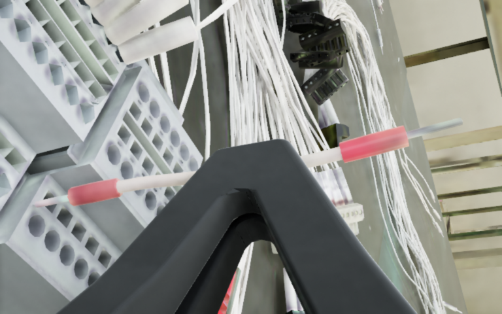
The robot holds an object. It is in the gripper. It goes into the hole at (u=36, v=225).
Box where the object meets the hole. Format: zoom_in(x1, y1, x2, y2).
zoom_in(10, 84, 240, 314)
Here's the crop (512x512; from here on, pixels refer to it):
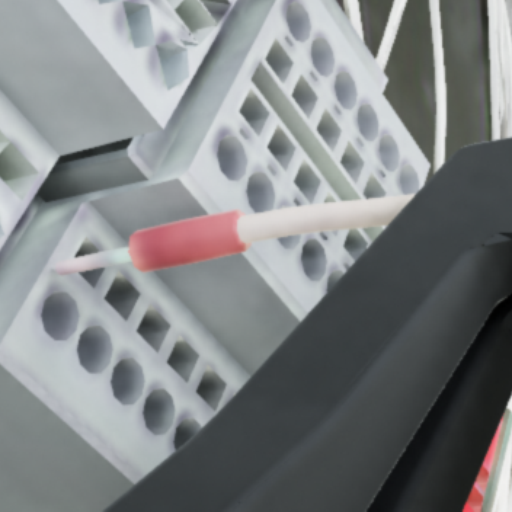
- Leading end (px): [58, 268]
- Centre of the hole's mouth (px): [60, 315]
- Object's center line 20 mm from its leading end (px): [260, 228]
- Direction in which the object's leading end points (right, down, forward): [-0.96, 0.19, 0.21]
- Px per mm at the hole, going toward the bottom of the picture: 11.1
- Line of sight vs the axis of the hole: 45°
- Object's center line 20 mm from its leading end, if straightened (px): [236, 233]
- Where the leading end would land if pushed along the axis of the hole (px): [50, 270]
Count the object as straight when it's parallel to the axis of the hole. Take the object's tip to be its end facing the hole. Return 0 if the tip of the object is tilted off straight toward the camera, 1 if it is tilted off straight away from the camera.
0
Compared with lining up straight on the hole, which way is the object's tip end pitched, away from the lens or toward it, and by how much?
Toward the lens, 11°
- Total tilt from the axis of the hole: 11°
